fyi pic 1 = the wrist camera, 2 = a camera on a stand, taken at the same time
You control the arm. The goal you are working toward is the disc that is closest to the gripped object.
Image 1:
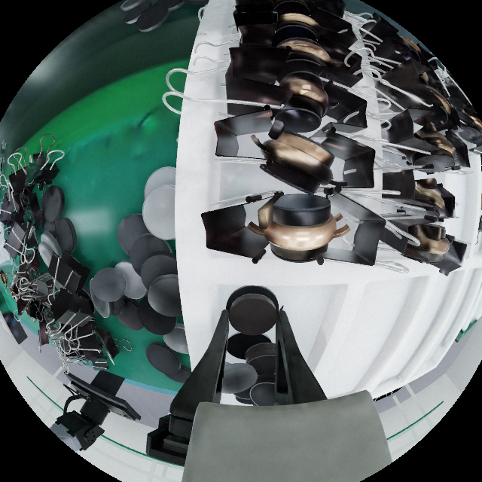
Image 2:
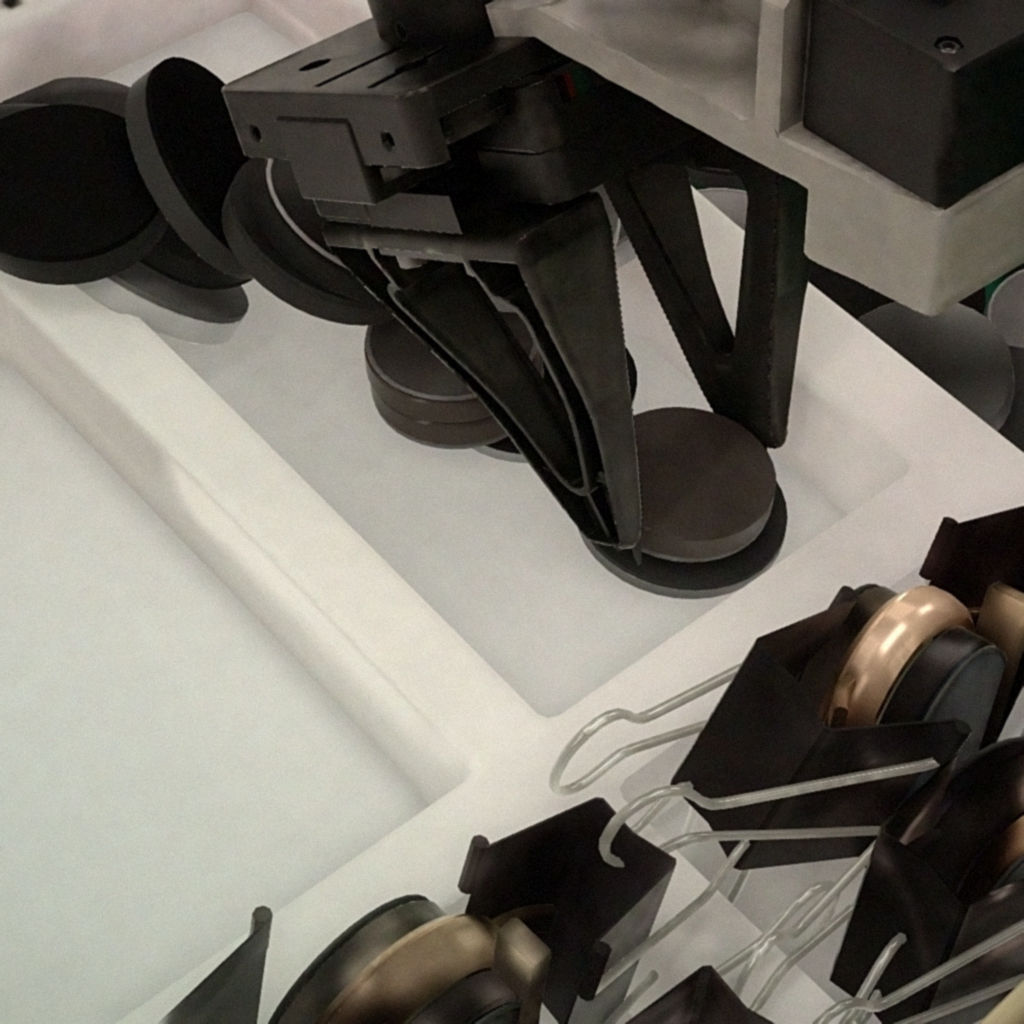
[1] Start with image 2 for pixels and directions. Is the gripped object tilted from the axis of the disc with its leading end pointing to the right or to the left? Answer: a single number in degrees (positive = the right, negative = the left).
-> -1

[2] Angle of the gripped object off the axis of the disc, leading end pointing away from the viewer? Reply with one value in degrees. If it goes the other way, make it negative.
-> -1
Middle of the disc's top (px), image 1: [252, 310]
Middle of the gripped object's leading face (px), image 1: [252, 312]
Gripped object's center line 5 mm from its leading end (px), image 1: [252, 316]
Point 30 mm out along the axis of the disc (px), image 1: [253, 338]
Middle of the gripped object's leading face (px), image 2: [682, 495]
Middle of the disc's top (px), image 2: [681, 504]
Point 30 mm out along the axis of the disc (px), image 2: [698, 397]
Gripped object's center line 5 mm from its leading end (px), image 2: [685, 478]
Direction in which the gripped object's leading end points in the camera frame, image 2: [-0.07, 0.66, 0.75]
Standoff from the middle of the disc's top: 3 mm
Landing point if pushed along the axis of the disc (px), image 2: [680, 504]
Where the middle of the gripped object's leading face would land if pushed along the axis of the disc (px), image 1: [252, 310]

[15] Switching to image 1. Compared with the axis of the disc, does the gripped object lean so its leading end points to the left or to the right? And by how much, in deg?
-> 1° right

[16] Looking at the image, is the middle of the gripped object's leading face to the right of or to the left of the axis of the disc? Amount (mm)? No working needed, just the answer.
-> 0 mm
